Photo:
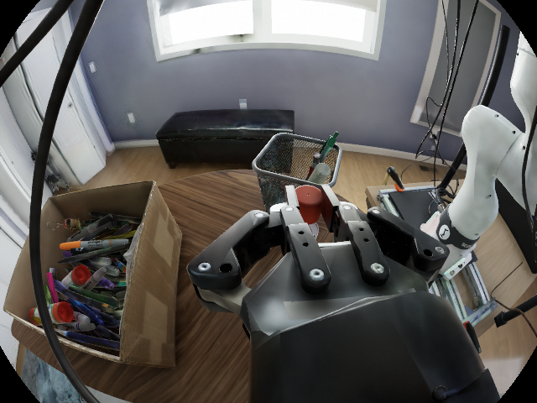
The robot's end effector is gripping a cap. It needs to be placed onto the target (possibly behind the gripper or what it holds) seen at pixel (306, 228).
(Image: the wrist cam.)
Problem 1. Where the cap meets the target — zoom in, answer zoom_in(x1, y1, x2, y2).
zoom_in(240, 170, 340, 270)
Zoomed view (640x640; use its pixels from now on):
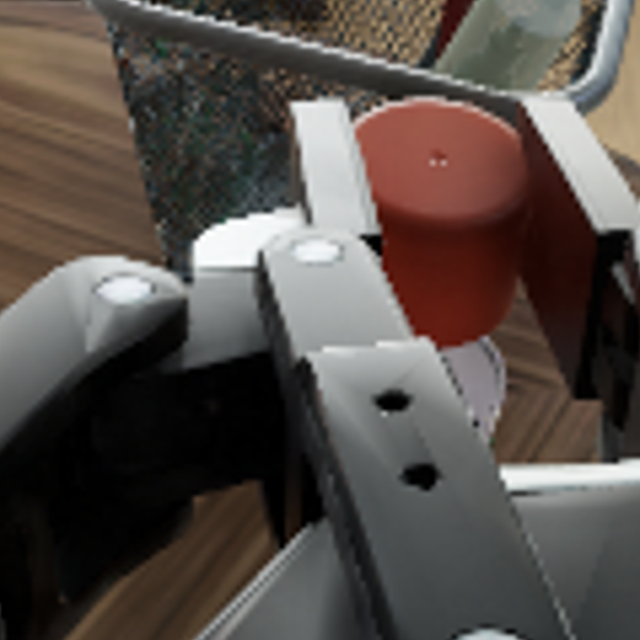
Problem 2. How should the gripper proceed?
Tilt the cap's back end 4° closer to the camera, pivoting on its leading end. Shift the cap 4.2 mm right. Then push it straight on.
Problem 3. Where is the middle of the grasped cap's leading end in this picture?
[419, 278]
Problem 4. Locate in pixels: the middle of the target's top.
[428, 372]
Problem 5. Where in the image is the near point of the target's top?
[413, 437]
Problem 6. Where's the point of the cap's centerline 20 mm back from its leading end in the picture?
[436, 167]
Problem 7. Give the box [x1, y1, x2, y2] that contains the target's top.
[349, 310, 506, 438]
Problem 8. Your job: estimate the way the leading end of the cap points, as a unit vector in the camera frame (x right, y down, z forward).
[0.01, 0.73, 0.68]
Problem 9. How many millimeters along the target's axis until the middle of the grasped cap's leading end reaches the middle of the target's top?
20.1 mm
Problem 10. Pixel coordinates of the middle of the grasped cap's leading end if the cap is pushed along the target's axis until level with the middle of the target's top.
[400, 366]
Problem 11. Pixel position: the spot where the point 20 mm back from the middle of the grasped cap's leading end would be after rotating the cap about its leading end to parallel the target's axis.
[440, 175]
